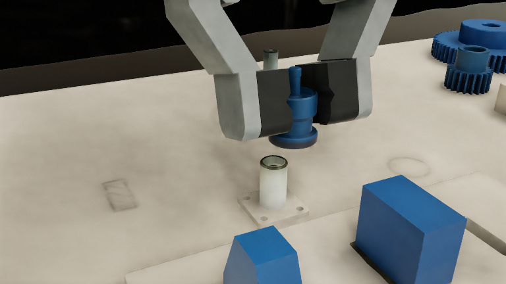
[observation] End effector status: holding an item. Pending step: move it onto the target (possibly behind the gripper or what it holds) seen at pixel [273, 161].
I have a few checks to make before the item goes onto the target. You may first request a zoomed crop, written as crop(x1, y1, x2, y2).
crop(220, 30, 390, 200)
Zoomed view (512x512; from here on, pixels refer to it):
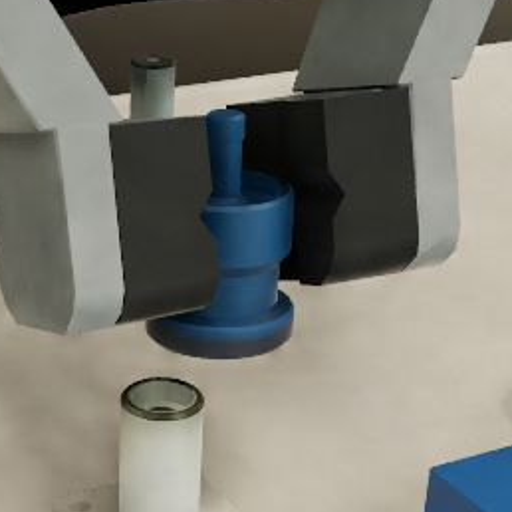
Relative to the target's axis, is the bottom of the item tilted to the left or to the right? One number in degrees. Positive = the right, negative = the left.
+1
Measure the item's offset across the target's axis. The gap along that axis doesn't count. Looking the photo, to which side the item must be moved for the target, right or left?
Left
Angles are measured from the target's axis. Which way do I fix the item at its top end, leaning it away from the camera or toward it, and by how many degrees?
Toward the camera, 4°
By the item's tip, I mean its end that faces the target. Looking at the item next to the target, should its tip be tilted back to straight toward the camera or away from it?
Its tip should be tilted back away from the camera.
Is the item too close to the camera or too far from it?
Too far
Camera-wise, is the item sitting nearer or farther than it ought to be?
farther
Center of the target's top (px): [162, 395]
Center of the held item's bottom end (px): [218, 332]
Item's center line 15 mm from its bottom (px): [222, 185]
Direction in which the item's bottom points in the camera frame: [0.01, 0.92, 0.38]
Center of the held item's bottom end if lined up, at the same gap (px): [164, 337]
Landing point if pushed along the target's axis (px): [216, 390]
